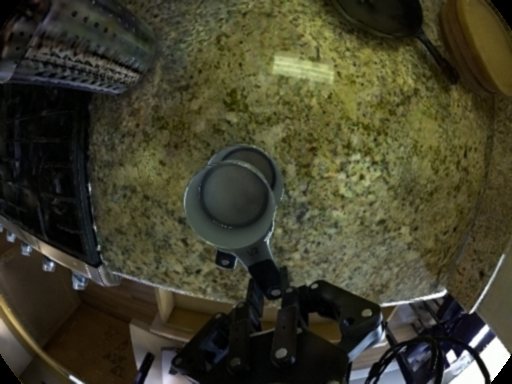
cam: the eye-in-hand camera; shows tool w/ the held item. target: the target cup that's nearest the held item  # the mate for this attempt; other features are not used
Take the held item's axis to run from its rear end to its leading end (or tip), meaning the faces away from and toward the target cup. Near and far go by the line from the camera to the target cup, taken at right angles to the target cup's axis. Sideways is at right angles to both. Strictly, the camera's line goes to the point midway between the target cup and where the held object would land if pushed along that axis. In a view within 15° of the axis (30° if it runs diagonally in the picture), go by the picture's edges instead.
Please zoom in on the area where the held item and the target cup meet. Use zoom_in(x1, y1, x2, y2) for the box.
zoom_in(180, 110, 340, 270)
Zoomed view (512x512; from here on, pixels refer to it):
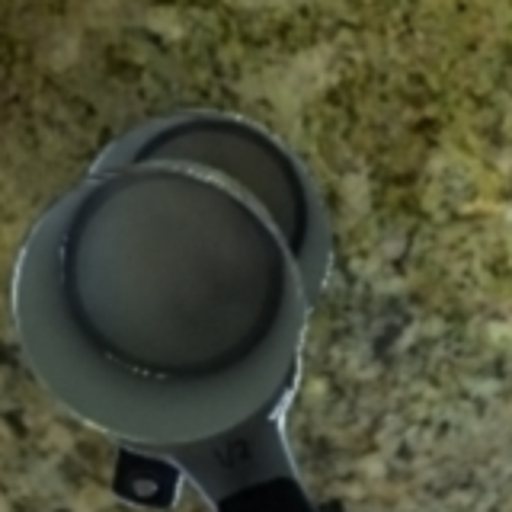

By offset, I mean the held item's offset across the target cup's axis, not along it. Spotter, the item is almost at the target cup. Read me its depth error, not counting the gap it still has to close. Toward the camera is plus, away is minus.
-4.3 mm

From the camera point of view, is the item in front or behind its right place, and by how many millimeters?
Behind, 4.3 mm

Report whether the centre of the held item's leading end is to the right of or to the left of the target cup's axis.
left

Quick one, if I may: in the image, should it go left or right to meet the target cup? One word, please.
right

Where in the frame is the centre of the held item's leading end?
(170, 274)

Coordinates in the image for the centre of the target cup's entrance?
(197, 244)

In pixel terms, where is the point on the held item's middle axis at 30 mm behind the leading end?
(155, 310)

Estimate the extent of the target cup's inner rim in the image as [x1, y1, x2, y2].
[72, 114, 327, 363]

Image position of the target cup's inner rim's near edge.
(253, 125)

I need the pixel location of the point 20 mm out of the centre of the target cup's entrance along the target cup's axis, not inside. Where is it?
(190, 261)

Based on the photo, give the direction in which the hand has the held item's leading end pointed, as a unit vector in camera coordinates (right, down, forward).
[0.02, -0.27, 0.96]

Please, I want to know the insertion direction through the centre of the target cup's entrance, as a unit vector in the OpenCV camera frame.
[0.04, -0.27, 0.96]

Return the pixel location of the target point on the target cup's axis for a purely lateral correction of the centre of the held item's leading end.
(188, 267)

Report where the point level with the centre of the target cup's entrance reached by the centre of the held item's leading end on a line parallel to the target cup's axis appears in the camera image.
(182, 251)
